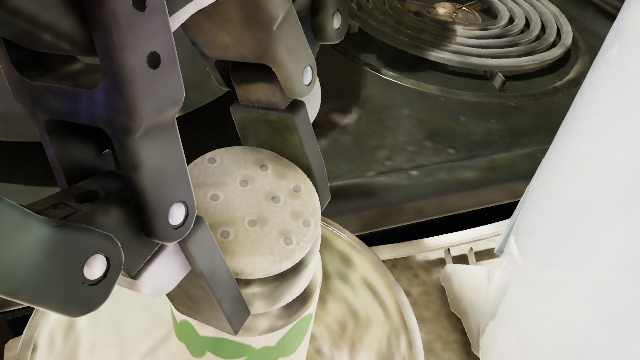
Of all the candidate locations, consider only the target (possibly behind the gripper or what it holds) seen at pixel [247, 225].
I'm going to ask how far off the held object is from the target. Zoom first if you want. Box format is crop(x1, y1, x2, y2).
crop(100, 40, 420, 360)
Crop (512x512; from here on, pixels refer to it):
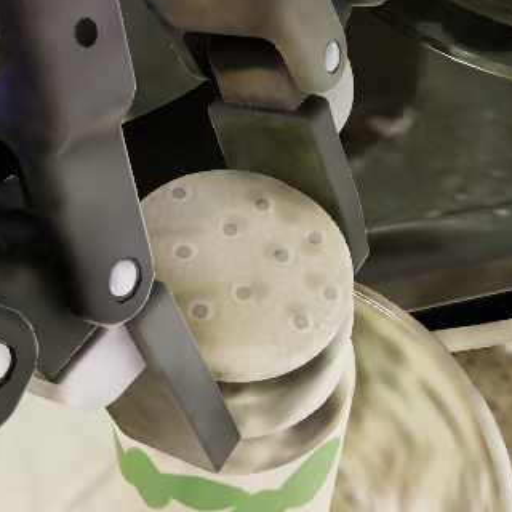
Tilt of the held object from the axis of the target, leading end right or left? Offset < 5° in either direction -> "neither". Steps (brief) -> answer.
Leading end at (234, 276)
10 mm back along its center line: (242, 243)
If it were straight, that would be at (235, 234)
The difference has a component of 7.6 px right
At about 6.38 px/mm, that's 7.6 / 6.38 = 1.2 mm
Its top leans asin(1.2 / 10) = 7° that way, so its leading end points left
Final answer: Left
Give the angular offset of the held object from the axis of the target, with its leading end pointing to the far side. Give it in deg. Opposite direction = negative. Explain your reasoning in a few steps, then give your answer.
If it were straight, the held object would be seen about 42° from end-on
It's seen about 32° from end-on
Its top leans 42 - 32 = 10° to the near side, so its leading end points to the far side
Final answer: 10
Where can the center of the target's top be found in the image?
(236, 297)
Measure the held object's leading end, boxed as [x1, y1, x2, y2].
[113, 185, 347, 384]
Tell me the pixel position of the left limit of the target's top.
(112, 296)
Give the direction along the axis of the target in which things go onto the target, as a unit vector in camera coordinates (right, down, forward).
[-0.11, 0.72, 0.68]
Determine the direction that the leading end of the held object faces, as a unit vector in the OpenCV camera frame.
[-0.24, 0.57, 0.78]
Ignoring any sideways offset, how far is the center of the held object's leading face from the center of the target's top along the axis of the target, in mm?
4.9 mm
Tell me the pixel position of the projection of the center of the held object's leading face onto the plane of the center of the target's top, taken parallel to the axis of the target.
(234, 295)
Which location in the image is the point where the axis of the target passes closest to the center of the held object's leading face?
(236, 278)
